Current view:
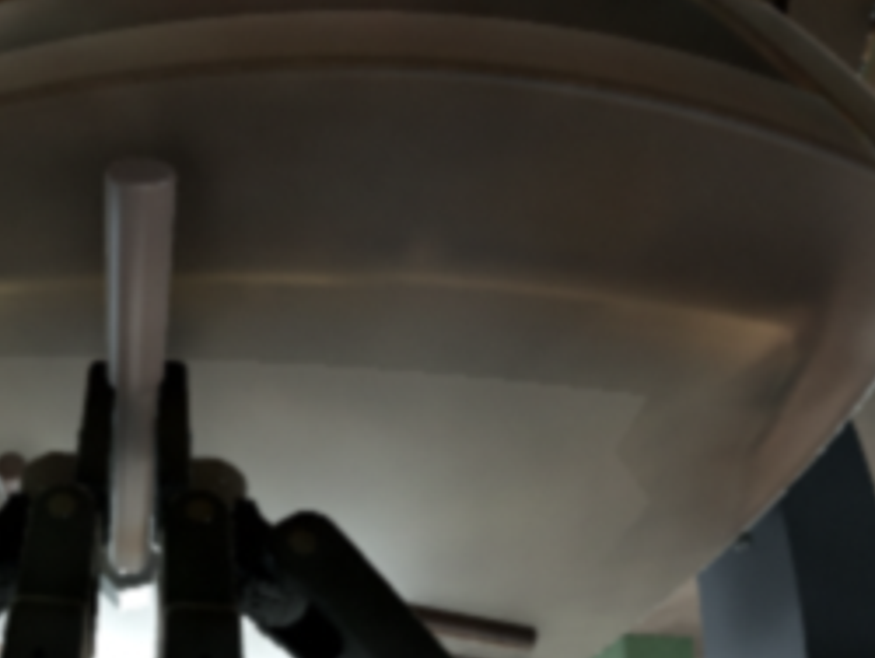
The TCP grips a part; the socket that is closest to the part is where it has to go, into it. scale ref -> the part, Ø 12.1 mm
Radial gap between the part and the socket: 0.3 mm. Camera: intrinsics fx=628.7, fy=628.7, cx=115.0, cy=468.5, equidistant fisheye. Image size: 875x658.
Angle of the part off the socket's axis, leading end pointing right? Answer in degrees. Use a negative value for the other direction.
-1.0
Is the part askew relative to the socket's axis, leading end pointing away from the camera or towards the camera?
Towards
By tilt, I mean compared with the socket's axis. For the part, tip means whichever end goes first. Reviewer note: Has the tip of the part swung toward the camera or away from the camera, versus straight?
The tip has swung 10.0° toward the camera.
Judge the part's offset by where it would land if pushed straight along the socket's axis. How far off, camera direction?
3.7 mm too close to the camera.
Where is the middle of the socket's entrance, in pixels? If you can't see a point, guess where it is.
(128, 561)
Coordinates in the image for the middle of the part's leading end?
(129, 559)
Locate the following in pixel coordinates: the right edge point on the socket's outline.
(147, 561)
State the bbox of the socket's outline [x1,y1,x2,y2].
[109, 543, 147, 579]
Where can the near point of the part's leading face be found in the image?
(129, 575)
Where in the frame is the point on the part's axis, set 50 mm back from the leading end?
(132, 454)
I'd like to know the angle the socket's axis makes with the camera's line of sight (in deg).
21.3°
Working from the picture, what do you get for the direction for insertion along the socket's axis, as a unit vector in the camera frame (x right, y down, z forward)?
[0.02, 0.50, 0.87]
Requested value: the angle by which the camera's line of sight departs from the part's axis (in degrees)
31.5°
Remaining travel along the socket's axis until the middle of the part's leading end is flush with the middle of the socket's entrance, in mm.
Unclear from this far: probably 0 to 18 mm. A closer look would settle it.
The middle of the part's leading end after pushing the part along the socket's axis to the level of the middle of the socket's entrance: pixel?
(129, 571)
